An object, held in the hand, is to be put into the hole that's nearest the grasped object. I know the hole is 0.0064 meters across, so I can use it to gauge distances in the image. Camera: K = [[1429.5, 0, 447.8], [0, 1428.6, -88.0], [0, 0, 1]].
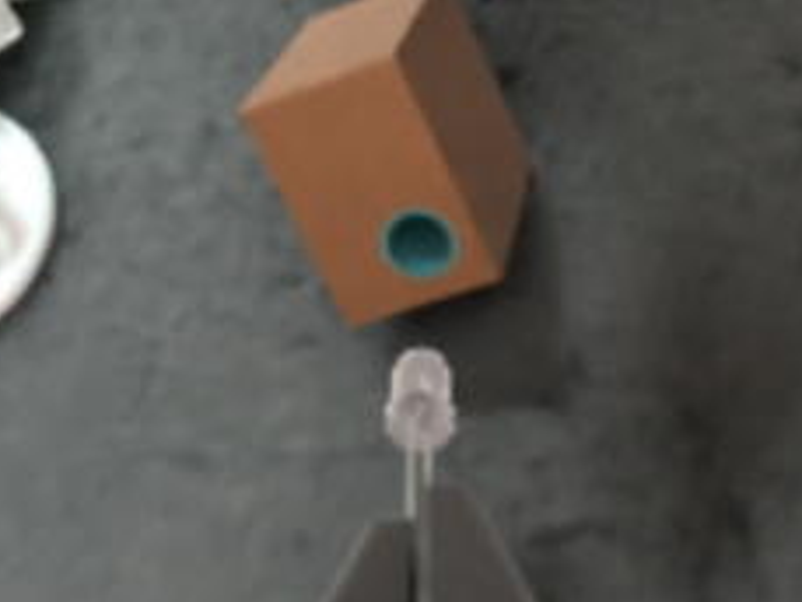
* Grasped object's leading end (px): (422, 362)
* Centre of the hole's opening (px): (419, 244)
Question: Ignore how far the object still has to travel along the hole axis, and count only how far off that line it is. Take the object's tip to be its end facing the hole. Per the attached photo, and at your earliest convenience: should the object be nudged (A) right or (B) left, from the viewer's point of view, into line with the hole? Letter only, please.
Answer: B
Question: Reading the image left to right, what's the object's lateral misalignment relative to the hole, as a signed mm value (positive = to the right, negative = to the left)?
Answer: +3.9 mm
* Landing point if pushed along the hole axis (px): (449, 278)
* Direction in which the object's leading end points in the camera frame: [0.01, -0.28, 0.96]
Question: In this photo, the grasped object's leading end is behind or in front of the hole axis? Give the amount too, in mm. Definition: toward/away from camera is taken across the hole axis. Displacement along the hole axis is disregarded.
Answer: 2.4 mm behind
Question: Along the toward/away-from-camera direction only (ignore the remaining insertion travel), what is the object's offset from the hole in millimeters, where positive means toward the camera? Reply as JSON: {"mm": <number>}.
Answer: {"mm": -2.4}
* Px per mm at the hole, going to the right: 10.4
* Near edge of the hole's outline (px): (429, 216)
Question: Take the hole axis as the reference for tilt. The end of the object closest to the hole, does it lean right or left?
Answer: It leans left.
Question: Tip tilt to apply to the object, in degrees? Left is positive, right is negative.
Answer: -9°
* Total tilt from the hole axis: 9°
